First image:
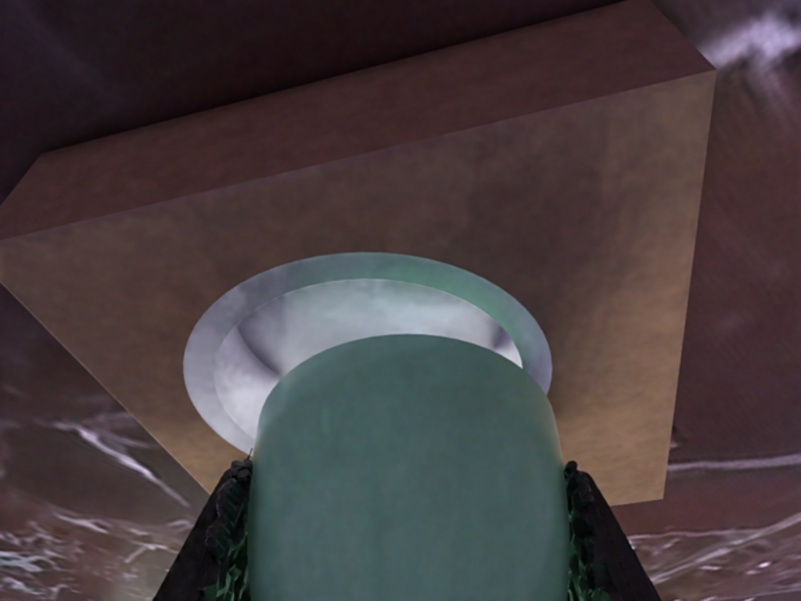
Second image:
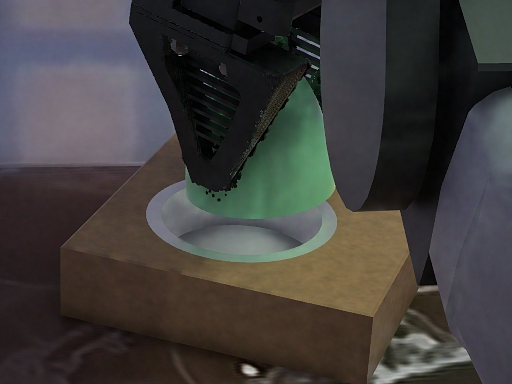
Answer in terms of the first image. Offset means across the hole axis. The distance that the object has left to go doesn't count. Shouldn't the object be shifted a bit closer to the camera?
Yes
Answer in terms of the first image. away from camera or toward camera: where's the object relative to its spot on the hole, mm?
away from camera, 3 mm
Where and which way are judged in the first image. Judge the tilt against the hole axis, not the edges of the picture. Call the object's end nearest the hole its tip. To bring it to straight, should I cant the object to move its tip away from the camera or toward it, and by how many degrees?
Tip toward the camera, 6°
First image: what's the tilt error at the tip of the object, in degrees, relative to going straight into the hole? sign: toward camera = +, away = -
-6°
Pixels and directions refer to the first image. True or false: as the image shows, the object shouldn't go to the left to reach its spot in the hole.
False
